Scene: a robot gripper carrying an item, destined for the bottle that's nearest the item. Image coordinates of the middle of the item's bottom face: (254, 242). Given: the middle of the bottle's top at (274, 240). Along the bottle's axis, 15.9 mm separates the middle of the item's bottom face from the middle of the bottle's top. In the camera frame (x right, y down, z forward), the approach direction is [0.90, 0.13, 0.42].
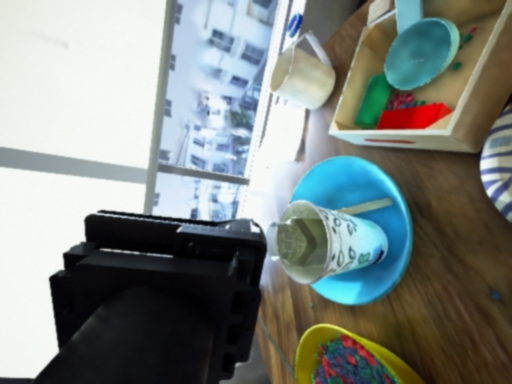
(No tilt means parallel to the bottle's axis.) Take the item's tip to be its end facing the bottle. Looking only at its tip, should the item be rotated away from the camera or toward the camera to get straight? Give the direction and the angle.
Toward the camera, 7°
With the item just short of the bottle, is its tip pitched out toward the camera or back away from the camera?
Back away from the camera
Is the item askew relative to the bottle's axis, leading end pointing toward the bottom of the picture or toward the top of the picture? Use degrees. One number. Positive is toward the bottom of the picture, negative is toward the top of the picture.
-9
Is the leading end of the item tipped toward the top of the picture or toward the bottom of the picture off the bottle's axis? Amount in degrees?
9° up
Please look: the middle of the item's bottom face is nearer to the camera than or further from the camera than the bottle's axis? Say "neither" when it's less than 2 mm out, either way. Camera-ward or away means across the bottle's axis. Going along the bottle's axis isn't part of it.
Further
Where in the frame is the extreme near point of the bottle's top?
(285, 240)
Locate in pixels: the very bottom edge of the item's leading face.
(256, 264)
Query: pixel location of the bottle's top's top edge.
(274, 221)
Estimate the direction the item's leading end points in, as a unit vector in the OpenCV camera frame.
[0.83, 0.01, 0.56]
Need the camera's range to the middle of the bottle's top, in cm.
18.6 cm
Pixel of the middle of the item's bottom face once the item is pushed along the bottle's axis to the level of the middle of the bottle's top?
(267, 242)
